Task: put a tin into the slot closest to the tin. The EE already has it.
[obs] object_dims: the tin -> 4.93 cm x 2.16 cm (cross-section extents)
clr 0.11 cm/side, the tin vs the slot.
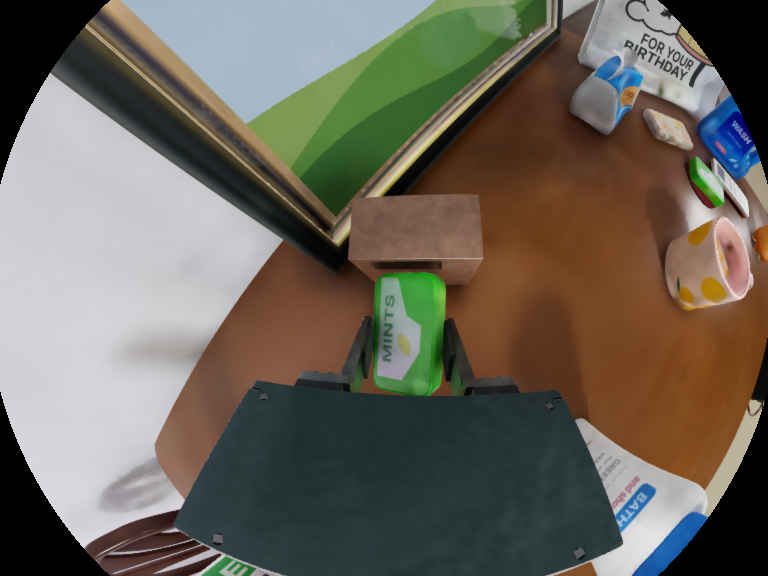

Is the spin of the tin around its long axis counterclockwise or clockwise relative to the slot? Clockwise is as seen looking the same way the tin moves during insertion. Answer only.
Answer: counterclockwise
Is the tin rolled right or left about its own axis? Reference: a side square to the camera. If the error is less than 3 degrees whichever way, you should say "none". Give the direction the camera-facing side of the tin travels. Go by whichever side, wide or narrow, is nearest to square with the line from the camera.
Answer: left
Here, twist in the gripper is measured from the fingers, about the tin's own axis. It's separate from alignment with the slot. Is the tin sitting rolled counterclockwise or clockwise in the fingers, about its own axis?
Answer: counterclockwise
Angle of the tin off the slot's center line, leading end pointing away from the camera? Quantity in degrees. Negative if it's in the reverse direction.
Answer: -7
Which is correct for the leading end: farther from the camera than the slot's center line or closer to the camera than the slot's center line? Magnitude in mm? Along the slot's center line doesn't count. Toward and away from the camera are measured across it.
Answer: Hard to tell from this view: somewhere between 11.0 mm closer and 2.0 mm farther. A closer look or another angle would help.
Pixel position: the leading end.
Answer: (410, 273)
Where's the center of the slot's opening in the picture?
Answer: (406, 265)
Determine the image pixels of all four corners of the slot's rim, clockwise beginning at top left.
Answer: (368, 261), (442, 261), (441, 269), (376, 269)
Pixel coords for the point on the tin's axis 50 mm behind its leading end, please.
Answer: (408, 342)
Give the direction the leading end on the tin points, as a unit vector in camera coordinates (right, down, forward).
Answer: [0.03, -1.00, 0.04]
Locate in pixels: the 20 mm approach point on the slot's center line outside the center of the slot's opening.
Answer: (406, 292)
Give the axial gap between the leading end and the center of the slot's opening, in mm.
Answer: 6.3 mm
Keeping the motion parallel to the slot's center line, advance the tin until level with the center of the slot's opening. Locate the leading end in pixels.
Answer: (410, 265)
